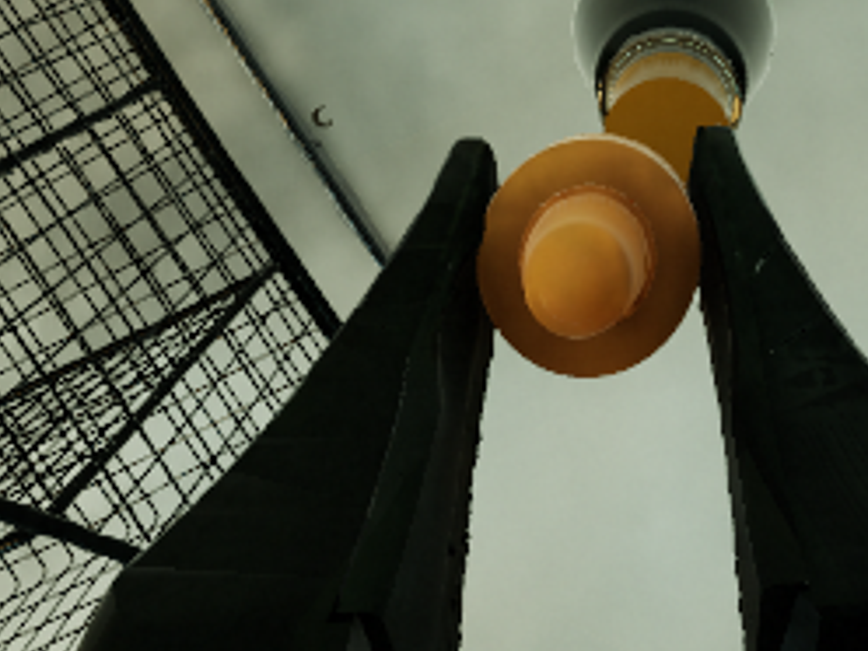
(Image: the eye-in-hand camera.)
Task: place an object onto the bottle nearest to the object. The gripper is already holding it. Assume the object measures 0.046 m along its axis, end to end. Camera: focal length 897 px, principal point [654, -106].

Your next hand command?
Swing the object's back end 25° further from the camera, pivoting on its leading end. Move the object 10 mm to the right. Then push it straight on.
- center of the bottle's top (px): [666, 138]
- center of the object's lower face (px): [594, 240]
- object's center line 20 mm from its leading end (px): [589, 257]
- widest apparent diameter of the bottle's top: 129 px
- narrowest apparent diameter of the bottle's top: 121 px
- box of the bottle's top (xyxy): [602, 77, 730, 198]
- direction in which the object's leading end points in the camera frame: [-0.03, 0.27, 0.96]
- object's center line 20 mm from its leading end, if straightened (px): [579, 323]
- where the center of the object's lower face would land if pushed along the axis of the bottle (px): [616, 128]
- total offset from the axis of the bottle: 10 mm
